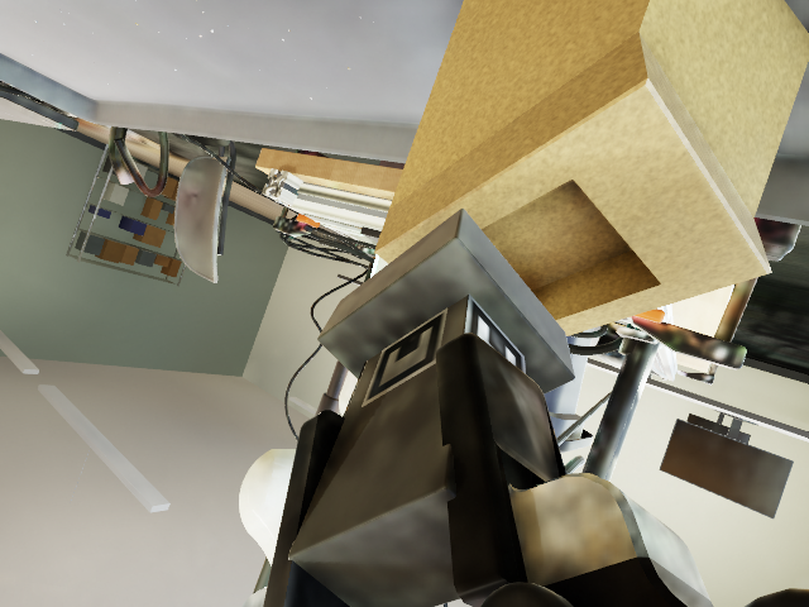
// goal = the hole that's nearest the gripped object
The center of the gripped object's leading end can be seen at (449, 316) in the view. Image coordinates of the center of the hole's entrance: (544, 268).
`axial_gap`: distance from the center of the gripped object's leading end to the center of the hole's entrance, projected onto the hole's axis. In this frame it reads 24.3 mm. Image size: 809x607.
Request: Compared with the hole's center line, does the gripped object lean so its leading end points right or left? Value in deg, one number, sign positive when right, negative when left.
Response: -3
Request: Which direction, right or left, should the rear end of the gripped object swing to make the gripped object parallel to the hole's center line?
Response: Left
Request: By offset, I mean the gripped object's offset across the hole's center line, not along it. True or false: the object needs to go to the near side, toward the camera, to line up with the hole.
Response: False
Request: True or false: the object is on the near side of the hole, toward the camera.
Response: True
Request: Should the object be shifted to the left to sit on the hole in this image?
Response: No
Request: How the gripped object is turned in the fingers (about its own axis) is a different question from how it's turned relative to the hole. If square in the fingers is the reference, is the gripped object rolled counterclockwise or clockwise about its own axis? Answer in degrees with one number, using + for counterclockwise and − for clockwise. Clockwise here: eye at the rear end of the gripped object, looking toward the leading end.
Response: 1
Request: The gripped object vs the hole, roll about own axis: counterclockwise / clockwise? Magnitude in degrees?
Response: 1 degree clockwise
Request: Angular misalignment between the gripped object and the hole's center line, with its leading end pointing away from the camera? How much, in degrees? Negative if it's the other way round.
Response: 23
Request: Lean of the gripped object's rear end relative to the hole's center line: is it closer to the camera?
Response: Yes
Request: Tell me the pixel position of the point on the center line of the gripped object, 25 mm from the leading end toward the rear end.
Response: (438, 376)
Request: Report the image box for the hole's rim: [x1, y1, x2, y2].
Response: [436, 178, 661, 330]
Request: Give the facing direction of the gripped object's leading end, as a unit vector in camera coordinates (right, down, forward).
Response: [0.17, -0.49, 0.86]
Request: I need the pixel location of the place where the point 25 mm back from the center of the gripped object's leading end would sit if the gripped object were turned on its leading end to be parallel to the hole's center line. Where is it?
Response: (432, 403)
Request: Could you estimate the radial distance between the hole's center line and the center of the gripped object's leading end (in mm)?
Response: 24
